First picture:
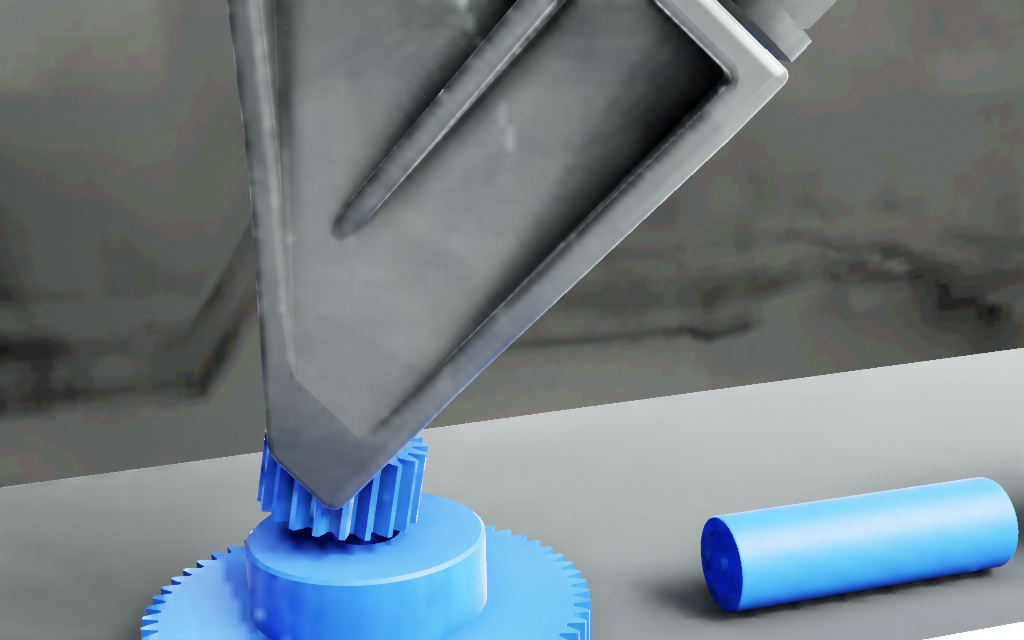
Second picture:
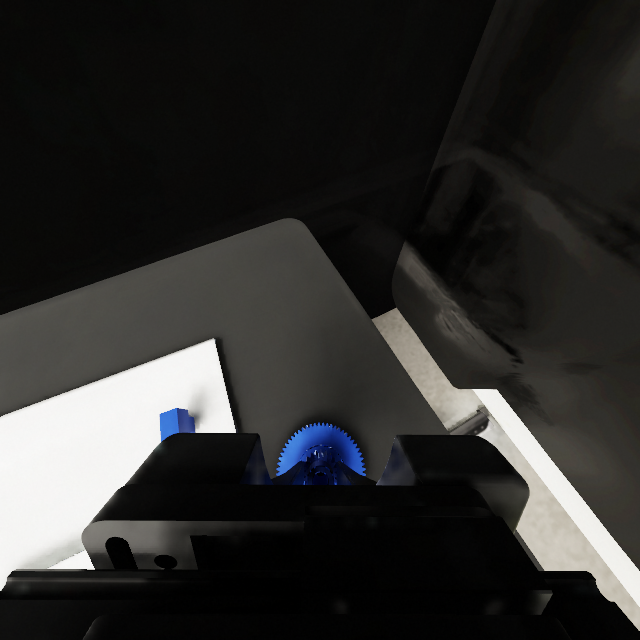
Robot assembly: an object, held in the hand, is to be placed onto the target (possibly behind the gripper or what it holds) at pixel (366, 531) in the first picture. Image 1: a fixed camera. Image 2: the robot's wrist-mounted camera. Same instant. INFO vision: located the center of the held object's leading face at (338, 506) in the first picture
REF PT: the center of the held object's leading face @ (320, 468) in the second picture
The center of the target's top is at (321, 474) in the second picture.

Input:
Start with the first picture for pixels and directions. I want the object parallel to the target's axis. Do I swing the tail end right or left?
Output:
left
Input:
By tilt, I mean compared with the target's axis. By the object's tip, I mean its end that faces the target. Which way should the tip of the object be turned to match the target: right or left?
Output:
Right
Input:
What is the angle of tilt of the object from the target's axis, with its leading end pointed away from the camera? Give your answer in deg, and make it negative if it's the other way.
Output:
1.8
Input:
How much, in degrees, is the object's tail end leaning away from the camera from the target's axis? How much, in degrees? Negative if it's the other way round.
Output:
-1.8
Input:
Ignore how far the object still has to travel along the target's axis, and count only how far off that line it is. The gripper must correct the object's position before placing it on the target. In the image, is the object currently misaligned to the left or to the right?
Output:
To the left
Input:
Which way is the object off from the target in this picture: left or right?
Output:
left
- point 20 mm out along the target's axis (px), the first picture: (359, 394)
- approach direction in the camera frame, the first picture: [0.02, 0.97, 0.23]
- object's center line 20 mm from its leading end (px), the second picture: (320, 481)
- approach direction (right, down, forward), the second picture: [0.00, 0.45, 0.89]
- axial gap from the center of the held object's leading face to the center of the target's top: 3.9 mm
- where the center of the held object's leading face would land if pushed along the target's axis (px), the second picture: (320, 467)
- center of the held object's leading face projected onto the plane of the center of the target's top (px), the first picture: (339, 532)
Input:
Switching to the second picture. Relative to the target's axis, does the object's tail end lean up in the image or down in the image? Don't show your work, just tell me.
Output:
down
